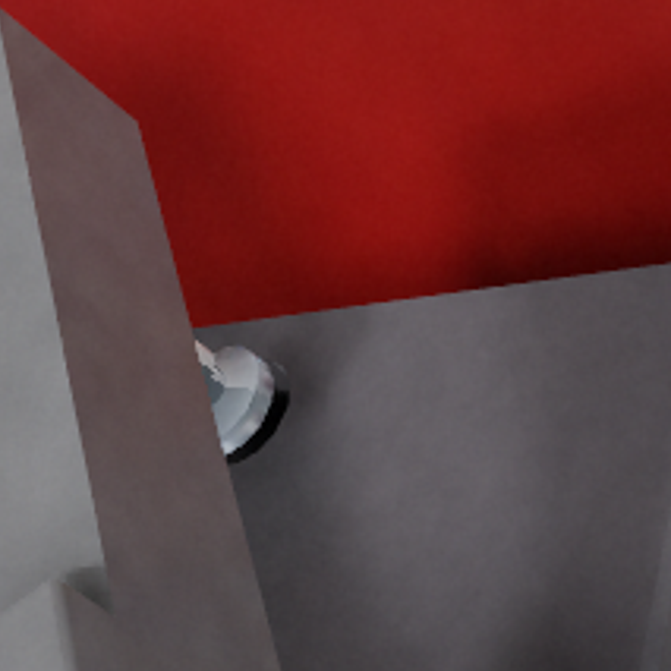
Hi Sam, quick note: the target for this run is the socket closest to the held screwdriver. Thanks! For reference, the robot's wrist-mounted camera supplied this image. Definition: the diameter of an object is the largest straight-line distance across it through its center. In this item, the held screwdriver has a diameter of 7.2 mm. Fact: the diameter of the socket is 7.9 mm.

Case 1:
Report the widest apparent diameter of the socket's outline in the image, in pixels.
118 px
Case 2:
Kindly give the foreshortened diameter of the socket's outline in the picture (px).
73 px
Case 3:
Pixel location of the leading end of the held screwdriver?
(234, 410)
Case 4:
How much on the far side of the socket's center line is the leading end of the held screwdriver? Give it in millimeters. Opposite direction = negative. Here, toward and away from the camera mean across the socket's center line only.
-2.7
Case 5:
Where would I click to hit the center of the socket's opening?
(243, 412)
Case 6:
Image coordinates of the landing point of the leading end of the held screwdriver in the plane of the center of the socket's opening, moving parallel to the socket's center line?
(260, 432)
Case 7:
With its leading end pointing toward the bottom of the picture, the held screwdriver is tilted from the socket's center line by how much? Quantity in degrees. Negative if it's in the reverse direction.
-1
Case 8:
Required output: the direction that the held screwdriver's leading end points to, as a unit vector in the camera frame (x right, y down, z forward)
[0.64, 0.63, 0.44]
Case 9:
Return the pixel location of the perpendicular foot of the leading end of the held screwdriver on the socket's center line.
(218, 390)
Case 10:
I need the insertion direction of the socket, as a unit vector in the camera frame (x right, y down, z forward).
[0.62, 0.65, 0.44]
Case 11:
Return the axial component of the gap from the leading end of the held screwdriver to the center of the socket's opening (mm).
2.7 mm
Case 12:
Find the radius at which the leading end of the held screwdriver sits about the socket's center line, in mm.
2.7 mm
